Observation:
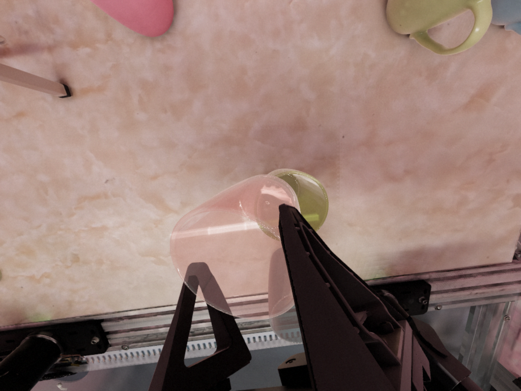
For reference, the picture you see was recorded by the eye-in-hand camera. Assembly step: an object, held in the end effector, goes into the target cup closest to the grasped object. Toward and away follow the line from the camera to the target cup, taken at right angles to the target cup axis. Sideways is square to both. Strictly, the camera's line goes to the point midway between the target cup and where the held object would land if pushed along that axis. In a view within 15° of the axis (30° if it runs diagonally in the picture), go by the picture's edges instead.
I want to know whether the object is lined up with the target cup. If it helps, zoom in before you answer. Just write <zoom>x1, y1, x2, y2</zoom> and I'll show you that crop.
<zoom>170, 100, 390, 320</zoom>
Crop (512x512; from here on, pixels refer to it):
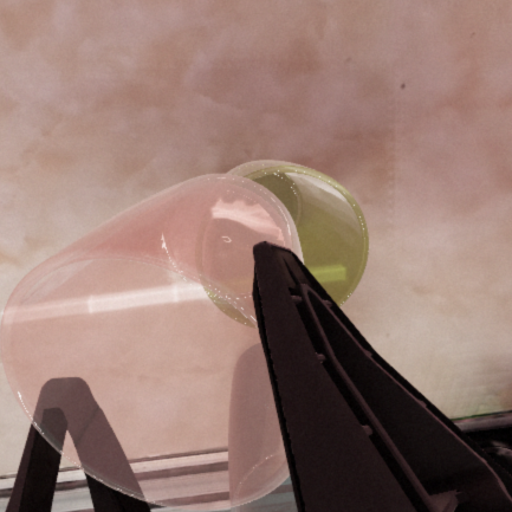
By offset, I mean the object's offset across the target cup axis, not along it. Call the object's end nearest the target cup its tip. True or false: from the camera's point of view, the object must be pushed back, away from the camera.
True
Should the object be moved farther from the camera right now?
Yes
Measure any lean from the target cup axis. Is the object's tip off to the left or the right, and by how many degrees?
The right, 20°
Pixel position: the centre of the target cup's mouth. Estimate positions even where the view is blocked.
(283, 253)
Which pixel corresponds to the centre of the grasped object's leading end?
(226, 240)
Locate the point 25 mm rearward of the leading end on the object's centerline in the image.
(210, 269)
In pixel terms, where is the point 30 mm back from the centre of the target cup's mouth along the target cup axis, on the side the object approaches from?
(297, 278)
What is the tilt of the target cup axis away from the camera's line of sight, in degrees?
23
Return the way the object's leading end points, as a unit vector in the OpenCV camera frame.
[0.27, -0.40, 0.88]
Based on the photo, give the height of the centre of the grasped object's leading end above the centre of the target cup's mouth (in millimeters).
16
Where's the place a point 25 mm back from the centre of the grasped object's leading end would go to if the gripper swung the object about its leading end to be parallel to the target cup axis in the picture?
(231, 261)
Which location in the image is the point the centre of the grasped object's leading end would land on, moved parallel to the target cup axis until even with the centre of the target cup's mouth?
(223, 229)
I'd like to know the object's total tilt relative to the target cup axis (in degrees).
20
